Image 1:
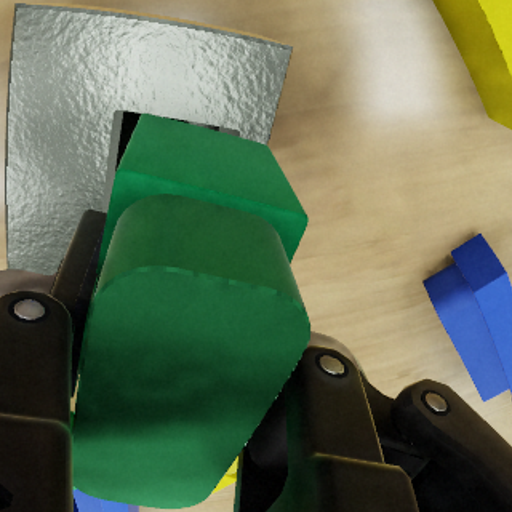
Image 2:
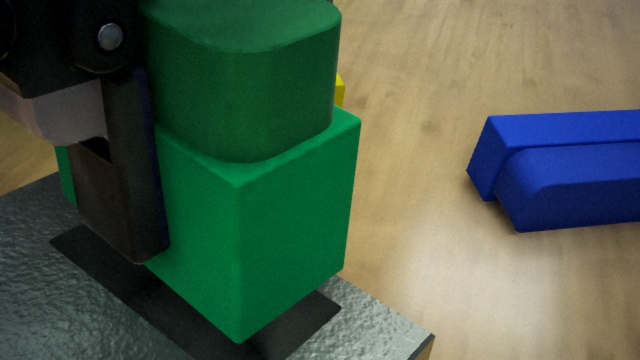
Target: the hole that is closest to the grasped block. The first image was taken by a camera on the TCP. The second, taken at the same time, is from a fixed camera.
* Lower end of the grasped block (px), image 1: [173, 242]
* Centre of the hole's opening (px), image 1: [157, 229]
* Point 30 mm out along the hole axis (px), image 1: [154, 295]
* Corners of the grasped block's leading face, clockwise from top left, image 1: [141, 111], [270, 145], [198, 339], [97, 318]
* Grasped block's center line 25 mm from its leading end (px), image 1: [170, 301]
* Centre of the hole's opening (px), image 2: [191, 273]
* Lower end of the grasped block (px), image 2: [197, 229]
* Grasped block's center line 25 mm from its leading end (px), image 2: [192, 138]
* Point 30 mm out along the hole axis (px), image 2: [190, 167]
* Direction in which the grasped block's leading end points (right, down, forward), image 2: [-0.07, 0.81, 0.59]
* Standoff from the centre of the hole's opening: 0.96 cm
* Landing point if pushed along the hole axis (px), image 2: [197, 260]
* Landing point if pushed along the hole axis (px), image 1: [173, 224]

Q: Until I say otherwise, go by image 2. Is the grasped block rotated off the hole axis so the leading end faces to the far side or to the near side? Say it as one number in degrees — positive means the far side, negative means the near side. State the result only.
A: 1

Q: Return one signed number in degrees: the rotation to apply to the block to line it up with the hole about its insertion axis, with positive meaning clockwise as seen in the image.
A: -4

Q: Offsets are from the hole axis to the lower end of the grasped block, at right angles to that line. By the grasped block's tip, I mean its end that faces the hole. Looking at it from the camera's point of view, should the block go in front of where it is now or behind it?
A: front

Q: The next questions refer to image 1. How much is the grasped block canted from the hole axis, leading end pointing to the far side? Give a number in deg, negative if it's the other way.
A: 1

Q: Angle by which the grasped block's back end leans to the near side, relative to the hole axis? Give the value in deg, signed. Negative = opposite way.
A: 1
